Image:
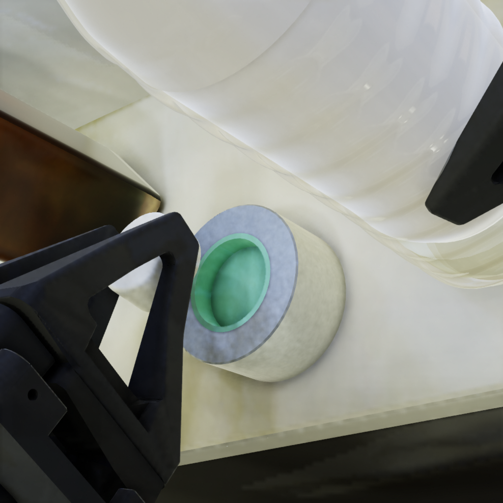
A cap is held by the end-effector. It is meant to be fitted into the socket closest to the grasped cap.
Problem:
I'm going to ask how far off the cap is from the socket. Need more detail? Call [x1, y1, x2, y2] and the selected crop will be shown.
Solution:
[60, 190, 310, 440]
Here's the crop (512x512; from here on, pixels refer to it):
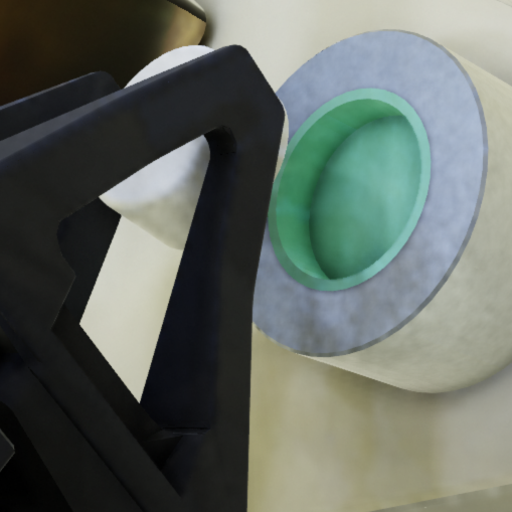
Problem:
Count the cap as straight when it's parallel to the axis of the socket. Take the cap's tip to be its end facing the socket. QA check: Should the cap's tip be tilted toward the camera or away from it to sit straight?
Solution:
The tip should be tilted 5° away from the camera.
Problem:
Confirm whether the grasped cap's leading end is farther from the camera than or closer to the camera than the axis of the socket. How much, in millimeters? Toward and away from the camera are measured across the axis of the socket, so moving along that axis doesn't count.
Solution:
4 mm farther
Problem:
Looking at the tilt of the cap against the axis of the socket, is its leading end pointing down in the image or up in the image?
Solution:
Down
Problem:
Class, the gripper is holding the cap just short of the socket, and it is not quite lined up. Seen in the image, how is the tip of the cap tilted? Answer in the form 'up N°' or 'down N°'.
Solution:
down 10°
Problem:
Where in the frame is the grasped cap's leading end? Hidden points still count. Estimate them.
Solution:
(217, 167)
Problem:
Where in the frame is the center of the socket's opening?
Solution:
(346, 187)
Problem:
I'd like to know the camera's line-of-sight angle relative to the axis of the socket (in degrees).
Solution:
45
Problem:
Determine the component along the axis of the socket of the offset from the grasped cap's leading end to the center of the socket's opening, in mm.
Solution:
25
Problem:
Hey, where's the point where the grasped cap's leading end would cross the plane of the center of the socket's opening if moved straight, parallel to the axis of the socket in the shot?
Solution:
(318, 210)
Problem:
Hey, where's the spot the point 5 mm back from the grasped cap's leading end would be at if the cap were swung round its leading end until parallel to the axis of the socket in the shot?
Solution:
(196, 158)
